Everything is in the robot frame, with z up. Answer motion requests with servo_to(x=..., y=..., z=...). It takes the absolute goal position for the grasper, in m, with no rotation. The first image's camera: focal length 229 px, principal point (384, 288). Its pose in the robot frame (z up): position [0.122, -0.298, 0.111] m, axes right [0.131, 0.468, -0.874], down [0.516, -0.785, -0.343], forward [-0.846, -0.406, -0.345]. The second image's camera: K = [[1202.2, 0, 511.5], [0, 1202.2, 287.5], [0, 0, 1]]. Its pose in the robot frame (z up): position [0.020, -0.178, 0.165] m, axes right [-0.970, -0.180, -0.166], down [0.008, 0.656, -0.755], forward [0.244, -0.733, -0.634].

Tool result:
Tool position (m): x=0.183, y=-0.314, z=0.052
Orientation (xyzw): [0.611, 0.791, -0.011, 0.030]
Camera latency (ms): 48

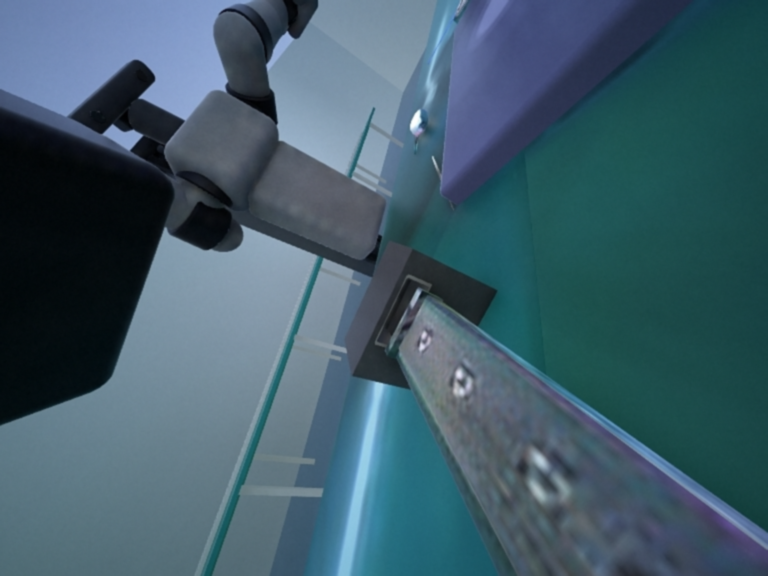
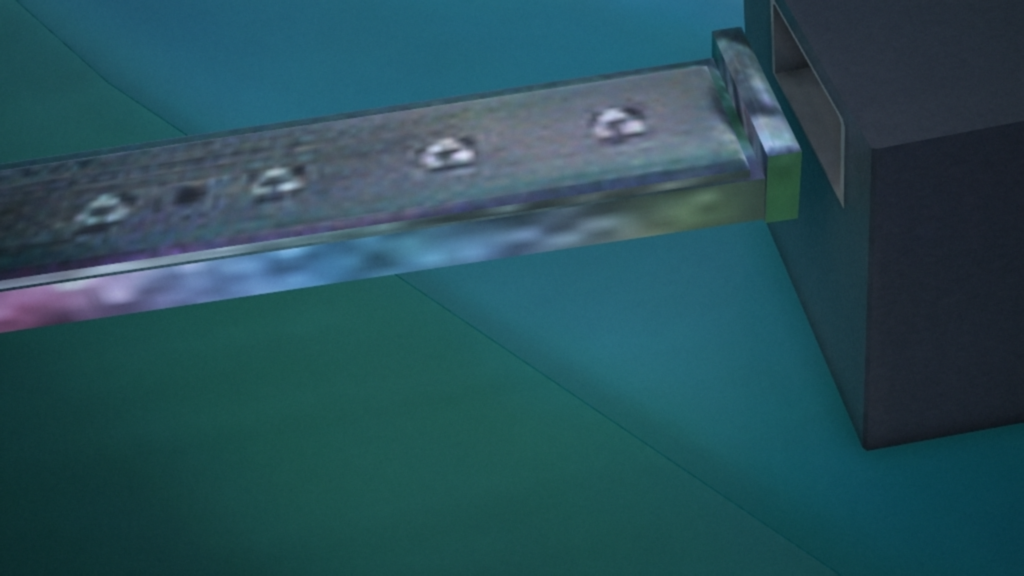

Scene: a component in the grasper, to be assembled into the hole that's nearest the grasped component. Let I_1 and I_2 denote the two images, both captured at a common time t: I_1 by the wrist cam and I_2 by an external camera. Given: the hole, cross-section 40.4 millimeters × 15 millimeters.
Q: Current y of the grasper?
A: -0.314 m
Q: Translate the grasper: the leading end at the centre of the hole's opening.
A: servo_to(x=0.177, y=-0.314, z=0.056)
